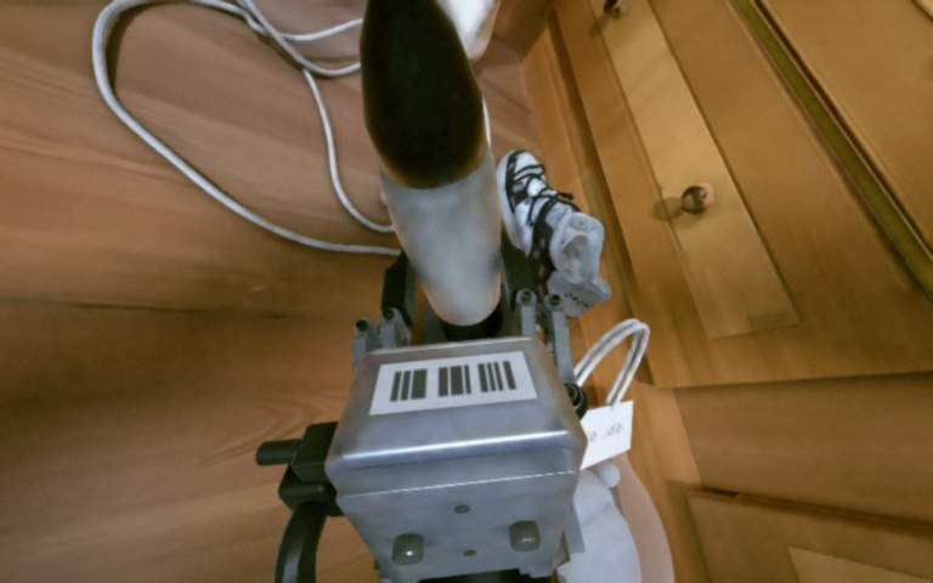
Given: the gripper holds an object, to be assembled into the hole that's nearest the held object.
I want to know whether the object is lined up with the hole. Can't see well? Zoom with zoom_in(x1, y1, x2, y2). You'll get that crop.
zoom_in(210, 70, 660, 520)
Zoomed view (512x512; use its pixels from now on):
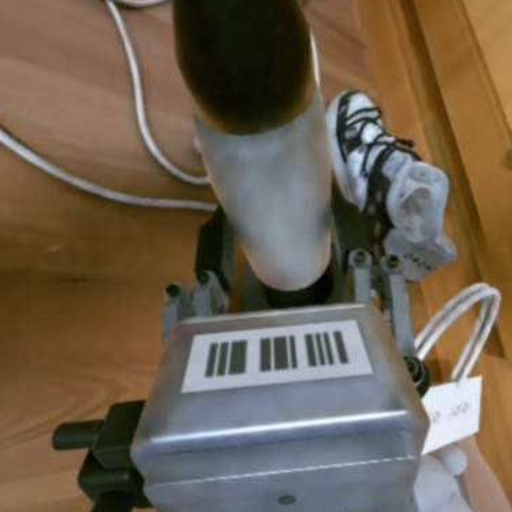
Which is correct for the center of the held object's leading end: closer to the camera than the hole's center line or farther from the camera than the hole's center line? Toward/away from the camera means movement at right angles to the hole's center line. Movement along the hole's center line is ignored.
farther
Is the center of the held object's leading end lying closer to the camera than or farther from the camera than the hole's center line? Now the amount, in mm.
5.7 mm farther
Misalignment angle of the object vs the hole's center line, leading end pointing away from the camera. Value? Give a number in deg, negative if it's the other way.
1
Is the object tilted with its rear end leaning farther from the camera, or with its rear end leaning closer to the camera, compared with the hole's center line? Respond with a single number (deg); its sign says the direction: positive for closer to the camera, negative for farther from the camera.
1
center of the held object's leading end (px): (290, 255)
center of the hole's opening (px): (296, 279)
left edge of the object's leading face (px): (252, 263)
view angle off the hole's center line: 24 deg
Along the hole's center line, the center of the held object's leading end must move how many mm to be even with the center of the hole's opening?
Unclear from this far: about 12 to 38 mm. A closer look would help.
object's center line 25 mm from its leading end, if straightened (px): (286, 236)
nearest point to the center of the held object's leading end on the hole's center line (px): (292, 262)
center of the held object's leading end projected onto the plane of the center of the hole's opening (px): (294, 273)
